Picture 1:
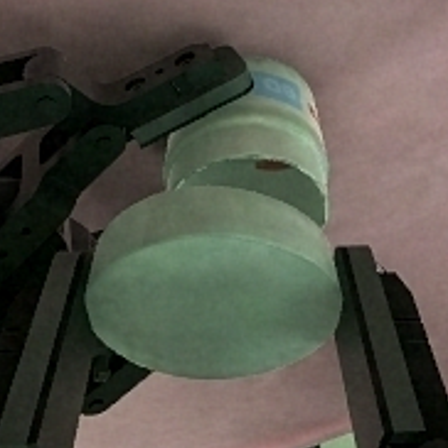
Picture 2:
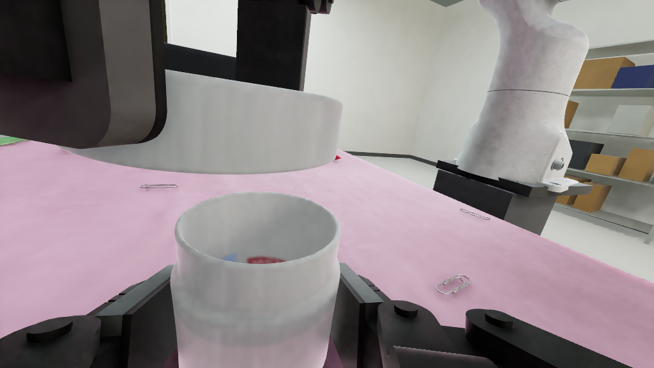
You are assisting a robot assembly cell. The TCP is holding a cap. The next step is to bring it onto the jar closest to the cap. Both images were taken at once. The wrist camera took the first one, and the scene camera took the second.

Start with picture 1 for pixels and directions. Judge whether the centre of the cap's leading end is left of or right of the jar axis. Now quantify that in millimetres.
Left, 8 mm

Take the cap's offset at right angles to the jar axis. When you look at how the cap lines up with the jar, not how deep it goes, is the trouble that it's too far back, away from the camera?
No
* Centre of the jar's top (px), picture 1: (246, 215)
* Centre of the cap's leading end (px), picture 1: (214, 264)
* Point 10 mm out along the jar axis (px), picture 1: (246, 245)
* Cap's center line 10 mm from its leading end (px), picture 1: (213, 304)
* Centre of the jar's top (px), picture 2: (263, 217)
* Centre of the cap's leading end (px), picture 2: (223, 143)
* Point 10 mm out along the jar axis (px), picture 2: (265, 185)
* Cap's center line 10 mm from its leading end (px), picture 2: (224, 100)
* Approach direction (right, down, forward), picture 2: [-0.13, 0.95, 0.29]
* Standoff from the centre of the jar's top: 22 mm
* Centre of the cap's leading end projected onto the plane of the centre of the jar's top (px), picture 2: (223, 224)
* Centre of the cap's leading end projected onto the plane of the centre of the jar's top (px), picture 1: (216, 195)
